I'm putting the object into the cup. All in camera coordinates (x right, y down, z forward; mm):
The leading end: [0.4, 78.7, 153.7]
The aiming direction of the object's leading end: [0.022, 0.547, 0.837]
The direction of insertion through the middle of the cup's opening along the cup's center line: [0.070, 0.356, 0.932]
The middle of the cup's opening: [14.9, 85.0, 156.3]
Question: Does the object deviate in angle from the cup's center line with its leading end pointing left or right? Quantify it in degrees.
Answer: left, 3 deg

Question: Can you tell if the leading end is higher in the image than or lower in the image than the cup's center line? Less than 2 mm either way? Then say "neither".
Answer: higher

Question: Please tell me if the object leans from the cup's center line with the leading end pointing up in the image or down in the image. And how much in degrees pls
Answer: down, 12 deg

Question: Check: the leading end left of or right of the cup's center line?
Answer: left
